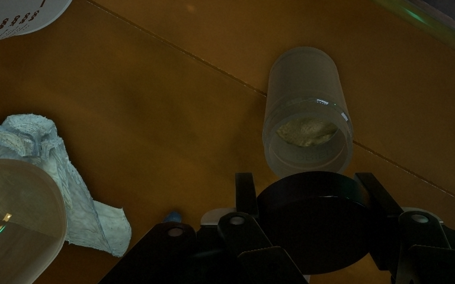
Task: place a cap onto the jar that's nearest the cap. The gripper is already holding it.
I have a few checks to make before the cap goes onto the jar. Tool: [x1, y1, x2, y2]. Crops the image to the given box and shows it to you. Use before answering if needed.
[190, 74, 400, 284]
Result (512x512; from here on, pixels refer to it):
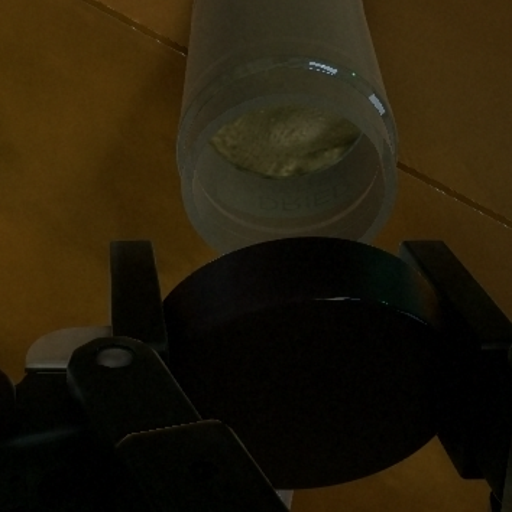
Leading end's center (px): (292, 340)
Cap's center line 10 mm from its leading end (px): (302, 393)
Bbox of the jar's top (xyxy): [182, 94, 398, 273]
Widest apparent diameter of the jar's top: 218 px
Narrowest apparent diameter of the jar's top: 178 px
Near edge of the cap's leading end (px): (287, 236)
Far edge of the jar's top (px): (293, 274)
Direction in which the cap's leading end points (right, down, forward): [0.00, -0.63, 0.77]
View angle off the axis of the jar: 32°
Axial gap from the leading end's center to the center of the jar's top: 37 mm
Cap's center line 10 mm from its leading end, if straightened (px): (294, 386)
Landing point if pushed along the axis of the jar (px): (283, 210)

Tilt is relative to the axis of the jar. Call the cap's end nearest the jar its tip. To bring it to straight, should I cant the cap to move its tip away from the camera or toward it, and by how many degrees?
Tip away from the camera, 10°

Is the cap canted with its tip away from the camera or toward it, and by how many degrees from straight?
Tip toward the camera, 10°

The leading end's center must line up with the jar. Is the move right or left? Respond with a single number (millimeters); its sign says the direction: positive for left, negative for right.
-1

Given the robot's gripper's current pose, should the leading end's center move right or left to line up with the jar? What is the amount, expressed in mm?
1 mm right

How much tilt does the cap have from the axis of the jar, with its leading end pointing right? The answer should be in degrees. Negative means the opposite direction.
-6

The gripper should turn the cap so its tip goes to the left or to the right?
So the tip goes to the right.

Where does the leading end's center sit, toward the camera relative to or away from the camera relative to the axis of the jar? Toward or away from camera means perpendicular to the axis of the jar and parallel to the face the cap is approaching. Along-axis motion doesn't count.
Away

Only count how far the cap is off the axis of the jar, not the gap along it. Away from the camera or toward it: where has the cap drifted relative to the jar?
Away from it
